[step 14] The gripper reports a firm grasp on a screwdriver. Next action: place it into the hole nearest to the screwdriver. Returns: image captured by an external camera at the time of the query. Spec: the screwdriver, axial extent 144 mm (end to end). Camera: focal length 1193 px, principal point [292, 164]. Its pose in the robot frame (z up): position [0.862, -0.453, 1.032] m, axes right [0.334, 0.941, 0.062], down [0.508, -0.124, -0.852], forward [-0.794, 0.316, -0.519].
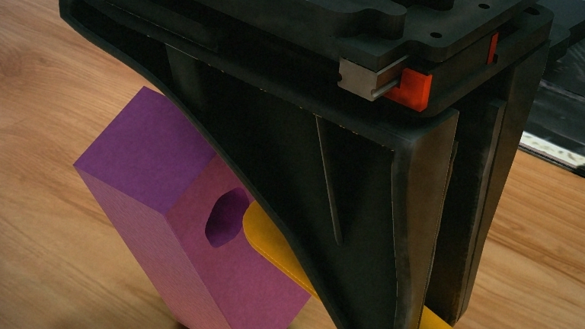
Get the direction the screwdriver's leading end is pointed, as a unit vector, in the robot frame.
[-0.80, -0.53, 0.27]
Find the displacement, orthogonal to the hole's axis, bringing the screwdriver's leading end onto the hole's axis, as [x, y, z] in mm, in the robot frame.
[-2.3, 3.8, -11.3]
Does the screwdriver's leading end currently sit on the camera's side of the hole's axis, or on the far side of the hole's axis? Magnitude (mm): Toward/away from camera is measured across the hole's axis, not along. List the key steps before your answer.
Leading end at [251, 207], hole at [227, 217]
Gap along the axis ≈ 12.2 mm
Pushed straight in, it lands at [218, 190]
Its miss has a component of 21.0 px towards the camera
Scale that way ≈ 1.94 px/mm
Offset = 21.0 / 1.94 = 10.8 mm
Answer: camera's side, 10.8 mm
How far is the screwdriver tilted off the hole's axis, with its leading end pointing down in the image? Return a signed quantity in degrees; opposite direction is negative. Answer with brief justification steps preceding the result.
Leading end at [251, 207]
10 mm back along its center line: [278, 228]
If it were straight, that would be at [279, 221]
The difference has a component of 6.5 px down in the image
At about 3.7 px/mm, that's 6.5 / 3.7 = 1.8 mm
Its tail end leans asin(1.8 / 10) = 10° that way, so its leading end points up in the image
Answer: -10
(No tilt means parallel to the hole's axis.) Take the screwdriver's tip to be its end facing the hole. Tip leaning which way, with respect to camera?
Toward the camera.
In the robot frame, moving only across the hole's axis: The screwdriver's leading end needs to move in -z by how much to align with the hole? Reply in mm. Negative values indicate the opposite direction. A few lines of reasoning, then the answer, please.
Move down in the image ≈ 5.6 mm, along [0.34, -0.56, -0.75]
Move away from the camera ≈ 10.8 mm, along [-0.39, 0.65, -0.66]
z: 5.6 × -0.75 + 10.8 × -0.66 = -11.3 mm
Answer: 11.3
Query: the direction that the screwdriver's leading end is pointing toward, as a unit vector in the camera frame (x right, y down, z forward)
[-0.75, -0.57, 0.33]
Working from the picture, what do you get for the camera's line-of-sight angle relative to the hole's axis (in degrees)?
57°
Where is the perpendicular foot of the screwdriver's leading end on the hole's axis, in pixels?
[259, 234]
